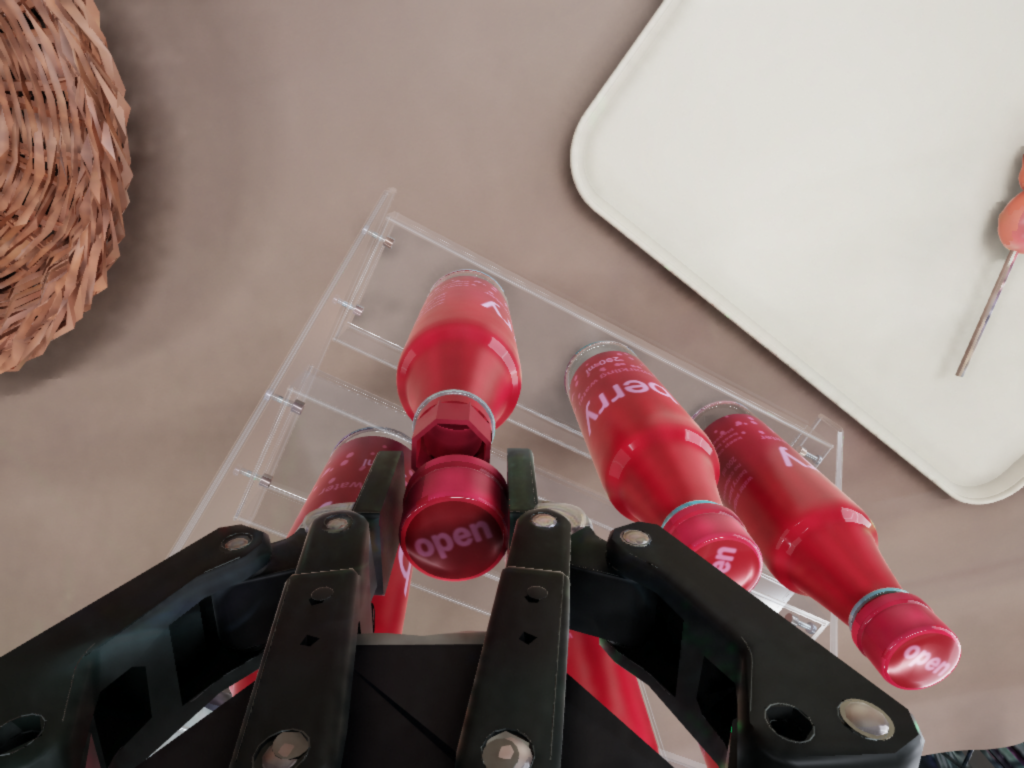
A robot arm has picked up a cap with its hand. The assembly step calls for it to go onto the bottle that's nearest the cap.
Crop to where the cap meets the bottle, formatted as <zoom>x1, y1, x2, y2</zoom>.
<zoom>370, 370, 560, 560</zoom>
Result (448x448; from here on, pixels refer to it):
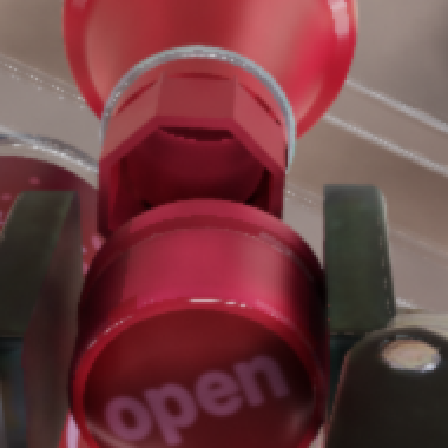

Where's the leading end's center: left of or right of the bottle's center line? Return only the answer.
right

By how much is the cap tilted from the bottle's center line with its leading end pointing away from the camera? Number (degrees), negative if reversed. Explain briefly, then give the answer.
If it were straight, the cap would be seen about 31° from end-on
It's seen about 36° from end-on
Its tail end leans 36 - 31 = 5° away from the camera, so its leading end points toward the camera
Answer: -5

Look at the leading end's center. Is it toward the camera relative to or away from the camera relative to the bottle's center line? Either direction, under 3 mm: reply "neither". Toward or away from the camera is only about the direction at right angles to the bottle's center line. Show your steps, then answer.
Leading end at (206, 306), bottle at (190, 201)
Gap along the axis ≈ 9.0 mm
Pushed straight on, it lands at (209, 267)
Its miss has a component of 64.4 px away from the camera
Scale that way ≈ 7.26 px/mm
Offset = 64.4 / 7.26 = 8.9 mm
Answer: away

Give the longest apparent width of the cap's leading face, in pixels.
249 px

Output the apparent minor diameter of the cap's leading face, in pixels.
206 px

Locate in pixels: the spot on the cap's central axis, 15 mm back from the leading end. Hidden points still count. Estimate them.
(199, 388)

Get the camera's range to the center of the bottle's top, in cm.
16.6 cm

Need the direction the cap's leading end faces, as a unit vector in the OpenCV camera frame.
[-0.04, -0.41, 0.91]

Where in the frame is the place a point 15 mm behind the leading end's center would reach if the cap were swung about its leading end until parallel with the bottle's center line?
(200, 380)
